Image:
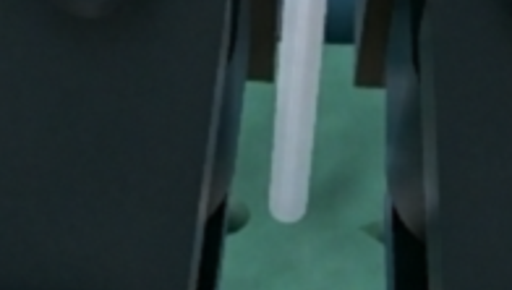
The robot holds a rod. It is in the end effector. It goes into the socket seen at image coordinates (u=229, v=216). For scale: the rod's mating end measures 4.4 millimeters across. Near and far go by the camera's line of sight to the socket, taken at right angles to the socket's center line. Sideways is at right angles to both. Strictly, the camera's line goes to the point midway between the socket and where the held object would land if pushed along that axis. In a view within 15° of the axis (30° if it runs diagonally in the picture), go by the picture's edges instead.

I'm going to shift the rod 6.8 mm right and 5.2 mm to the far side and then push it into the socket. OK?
No. That move goes the wrong way. Swing the rod's tail end 11° left and 13° to the far side, pivoting on its leading end. Move the rod 6.8 mm left and 5.2 mm to the far side. Then slide it straight in.
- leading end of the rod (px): (287, 208)
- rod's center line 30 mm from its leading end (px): (299, 68)
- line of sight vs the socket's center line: 39°
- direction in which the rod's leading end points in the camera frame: [-0.09, 0.53, 0.84]
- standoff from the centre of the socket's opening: 3.7 mm
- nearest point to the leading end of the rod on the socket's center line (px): (221, 199)
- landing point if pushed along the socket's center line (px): (294, 226)
